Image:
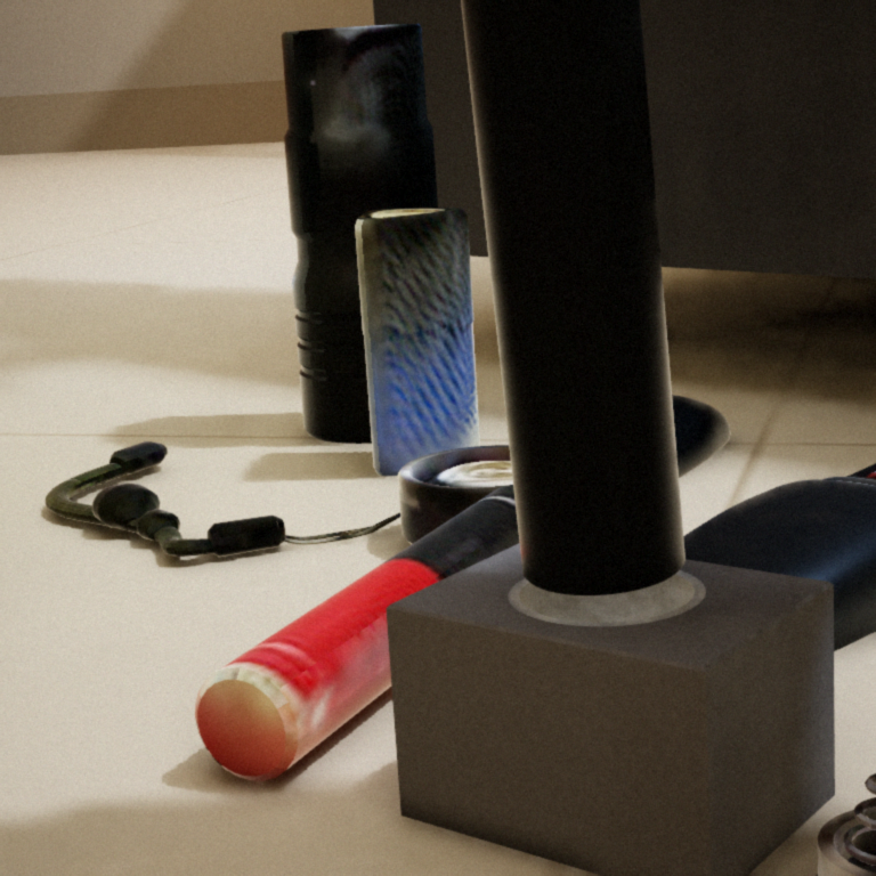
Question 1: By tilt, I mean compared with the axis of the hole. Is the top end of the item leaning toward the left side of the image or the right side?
Left side
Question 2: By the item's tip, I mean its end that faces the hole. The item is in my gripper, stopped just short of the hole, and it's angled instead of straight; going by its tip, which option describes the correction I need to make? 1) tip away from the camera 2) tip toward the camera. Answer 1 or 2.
2
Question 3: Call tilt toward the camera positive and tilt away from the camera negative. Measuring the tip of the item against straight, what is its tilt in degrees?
-2°
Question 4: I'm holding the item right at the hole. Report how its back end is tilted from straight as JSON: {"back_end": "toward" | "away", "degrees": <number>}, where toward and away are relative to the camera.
{"back_end": "toward", "degrees": 2}
